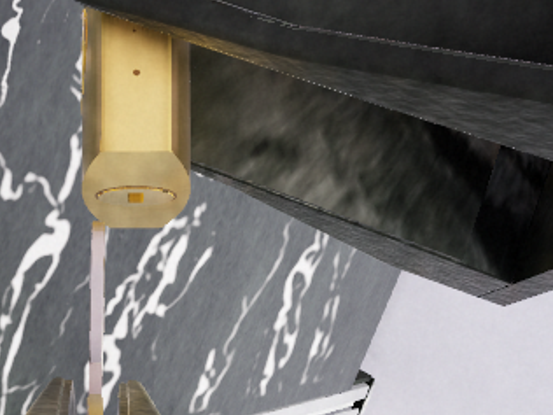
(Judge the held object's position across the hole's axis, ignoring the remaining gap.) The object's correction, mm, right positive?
5 mm
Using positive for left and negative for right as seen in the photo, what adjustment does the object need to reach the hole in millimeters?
-5 mm
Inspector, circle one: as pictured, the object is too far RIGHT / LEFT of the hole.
Left
